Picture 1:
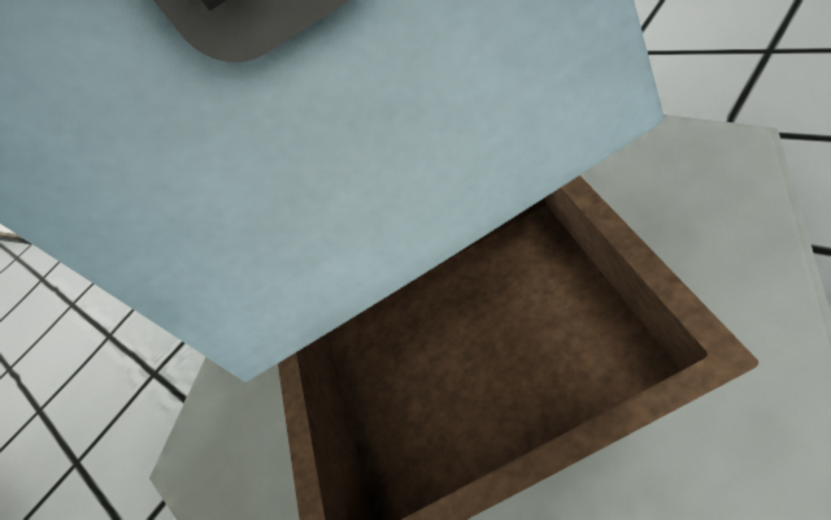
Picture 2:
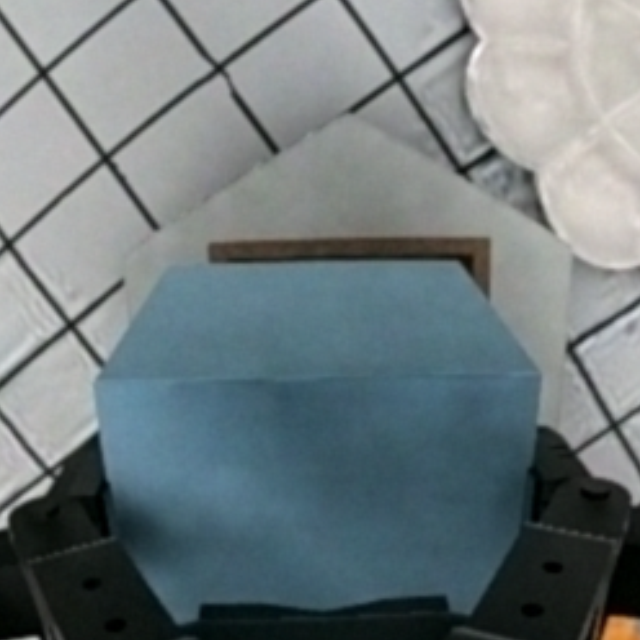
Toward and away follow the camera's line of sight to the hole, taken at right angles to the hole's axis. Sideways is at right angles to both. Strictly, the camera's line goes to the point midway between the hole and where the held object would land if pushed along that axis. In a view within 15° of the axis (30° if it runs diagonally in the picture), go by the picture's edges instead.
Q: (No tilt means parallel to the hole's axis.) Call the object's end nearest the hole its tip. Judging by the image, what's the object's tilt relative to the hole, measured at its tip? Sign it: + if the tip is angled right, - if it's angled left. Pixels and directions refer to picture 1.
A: 4.3°
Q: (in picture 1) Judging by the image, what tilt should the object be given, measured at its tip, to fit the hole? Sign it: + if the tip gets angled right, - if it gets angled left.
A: -4.3°
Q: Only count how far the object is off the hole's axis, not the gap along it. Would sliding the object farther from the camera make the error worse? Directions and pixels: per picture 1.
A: Yes
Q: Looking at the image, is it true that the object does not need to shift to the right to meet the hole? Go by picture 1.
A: Yes
